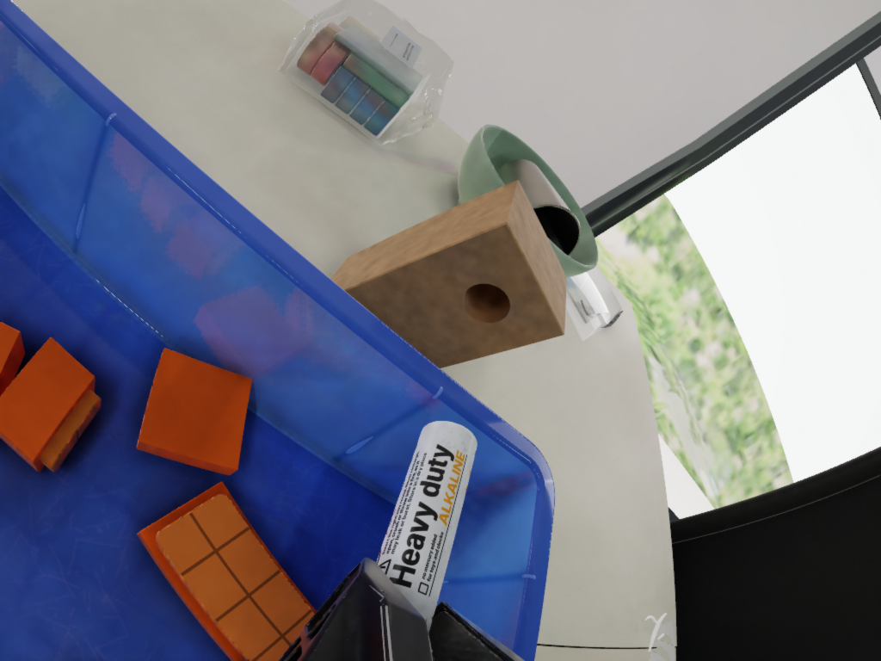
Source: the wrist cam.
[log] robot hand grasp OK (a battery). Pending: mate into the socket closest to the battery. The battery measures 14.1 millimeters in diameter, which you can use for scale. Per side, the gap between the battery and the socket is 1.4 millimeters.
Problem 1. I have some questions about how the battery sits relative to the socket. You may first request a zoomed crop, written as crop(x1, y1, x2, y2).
crop(230, 120, 670, 560)
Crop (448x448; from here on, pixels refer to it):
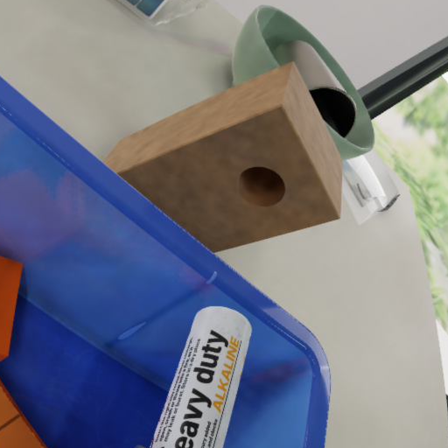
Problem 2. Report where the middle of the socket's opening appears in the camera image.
[260, 187]
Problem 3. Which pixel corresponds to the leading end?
[223, 322]
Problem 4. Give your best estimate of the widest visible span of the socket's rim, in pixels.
49 px
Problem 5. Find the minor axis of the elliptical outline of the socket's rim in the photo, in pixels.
39 px
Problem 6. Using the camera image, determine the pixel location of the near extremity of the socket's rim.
[266, 167]
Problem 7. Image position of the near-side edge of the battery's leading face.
[228, 306]
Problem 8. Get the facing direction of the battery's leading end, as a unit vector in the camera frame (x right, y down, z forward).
[0.24, -0.63, 0.74]
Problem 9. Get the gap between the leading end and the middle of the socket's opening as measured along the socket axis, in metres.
0.0618 m
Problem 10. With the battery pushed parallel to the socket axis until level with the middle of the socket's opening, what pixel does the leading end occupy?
[265, 177]
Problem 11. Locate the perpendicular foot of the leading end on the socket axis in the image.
[218, 332]
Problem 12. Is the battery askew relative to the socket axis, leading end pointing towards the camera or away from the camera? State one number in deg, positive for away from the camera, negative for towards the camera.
0
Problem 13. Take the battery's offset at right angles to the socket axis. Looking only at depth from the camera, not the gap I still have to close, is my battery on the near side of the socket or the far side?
It's on the near side.
